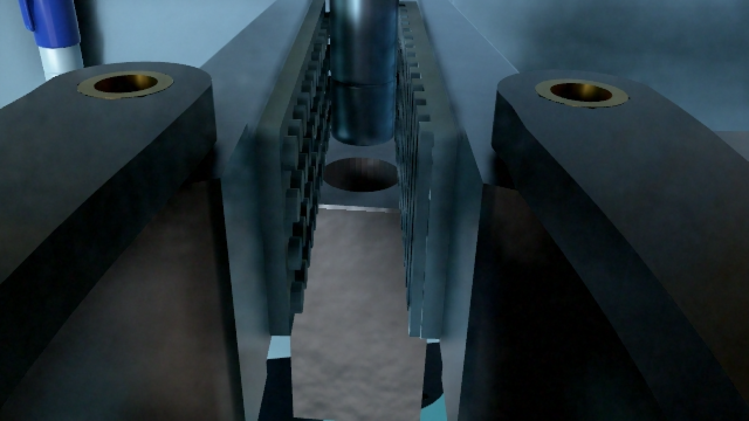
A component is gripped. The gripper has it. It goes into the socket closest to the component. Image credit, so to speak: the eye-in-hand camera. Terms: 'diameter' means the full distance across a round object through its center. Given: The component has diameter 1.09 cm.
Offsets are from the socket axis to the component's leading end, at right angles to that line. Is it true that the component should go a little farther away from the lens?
No

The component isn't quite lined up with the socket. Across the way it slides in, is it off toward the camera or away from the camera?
away
